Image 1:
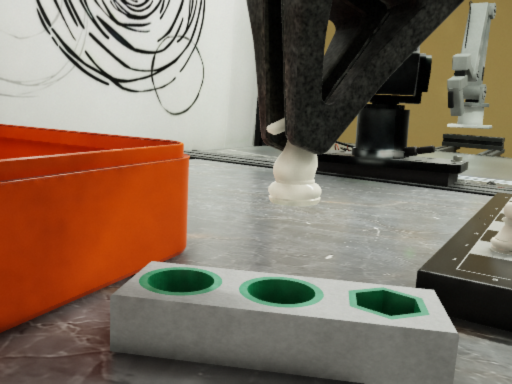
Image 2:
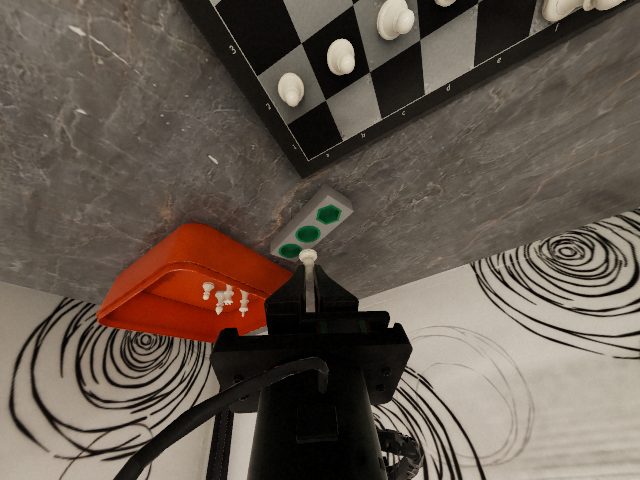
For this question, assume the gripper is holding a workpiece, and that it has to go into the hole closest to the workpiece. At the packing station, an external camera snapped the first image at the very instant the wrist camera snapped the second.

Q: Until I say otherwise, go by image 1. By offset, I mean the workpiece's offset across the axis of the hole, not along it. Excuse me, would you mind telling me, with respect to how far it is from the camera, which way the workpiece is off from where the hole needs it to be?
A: Too far from the camera
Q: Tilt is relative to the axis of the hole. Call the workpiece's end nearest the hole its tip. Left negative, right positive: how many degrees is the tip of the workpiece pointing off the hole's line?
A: 1.7°
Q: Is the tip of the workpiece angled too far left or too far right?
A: Too far right
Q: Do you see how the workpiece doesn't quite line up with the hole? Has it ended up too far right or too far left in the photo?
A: It's ended up too far right.
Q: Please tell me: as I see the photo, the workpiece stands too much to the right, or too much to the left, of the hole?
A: Too much to the right
